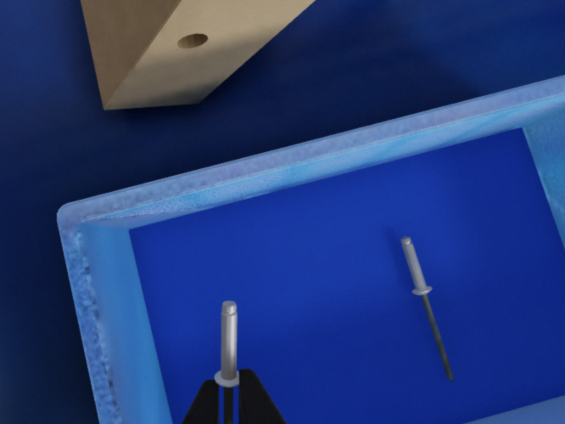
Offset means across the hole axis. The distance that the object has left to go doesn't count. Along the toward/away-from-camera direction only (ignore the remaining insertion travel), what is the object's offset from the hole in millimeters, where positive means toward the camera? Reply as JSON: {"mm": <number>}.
{"mm": 8}
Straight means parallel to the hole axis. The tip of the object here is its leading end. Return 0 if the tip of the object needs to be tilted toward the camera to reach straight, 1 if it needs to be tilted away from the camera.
1
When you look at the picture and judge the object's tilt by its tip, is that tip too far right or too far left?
The tip is too far right.
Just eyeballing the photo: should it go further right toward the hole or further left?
It should go further right.
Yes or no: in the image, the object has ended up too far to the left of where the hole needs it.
Yes
